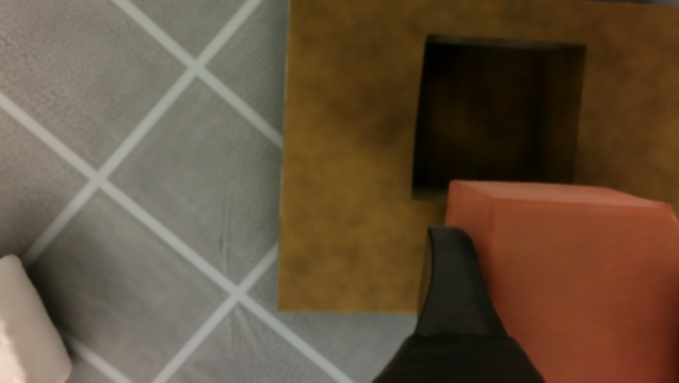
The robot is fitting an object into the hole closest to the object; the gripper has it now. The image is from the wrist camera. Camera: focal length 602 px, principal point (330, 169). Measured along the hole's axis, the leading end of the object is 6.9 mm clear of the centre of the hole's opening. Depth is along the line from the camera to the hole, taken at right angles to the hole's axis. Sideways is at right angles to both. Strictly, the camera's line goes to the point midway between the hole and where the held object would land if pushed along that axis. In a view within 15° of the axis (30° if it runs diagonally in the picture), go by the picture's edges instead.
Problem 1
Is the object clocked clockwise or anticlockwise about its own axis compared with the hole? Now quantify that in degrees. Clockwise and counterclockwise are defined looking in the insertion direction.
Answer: Clockwise, 1°
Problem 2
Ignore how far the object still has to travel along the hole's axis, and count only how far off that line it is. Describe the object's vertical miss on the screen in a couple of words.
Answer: Too far down
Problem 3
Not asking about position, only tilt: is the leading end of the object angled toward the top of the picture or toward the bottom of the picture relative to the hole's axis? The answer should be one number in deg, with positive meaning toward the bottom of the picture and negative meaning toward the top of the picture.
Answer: 0
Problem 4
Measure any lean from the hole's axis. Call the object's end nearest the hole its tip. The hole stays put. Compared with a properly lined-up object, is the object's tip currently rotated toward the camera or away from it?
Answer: The tip is rotated 6° away from the camera.
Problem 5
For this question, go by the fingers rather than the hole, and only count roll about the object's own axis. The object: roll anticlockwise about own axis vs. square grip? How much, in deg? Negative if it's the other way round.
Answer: 0
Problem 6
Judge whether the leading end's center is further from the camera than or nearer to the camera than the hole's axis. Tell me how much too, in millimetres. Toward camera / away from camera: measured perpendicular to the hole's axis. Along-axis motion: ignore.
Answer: Further, 15.2 mm
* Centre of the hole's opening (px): (498, 122)
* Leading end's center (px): (519, 259)
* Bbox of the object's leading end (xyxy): [433, 177, 607, 340]
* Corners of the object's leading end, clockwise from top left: (445, 177), (607, 186), (592, 340), (433, 331)
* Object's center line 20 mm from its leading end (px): (552, 284)
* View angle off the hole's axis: 21°
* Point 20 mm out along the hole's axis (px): (535, 127)
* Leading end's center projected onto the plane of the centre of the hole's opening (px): (508, 251)
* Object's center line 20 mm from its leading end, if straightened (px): (561, 288)
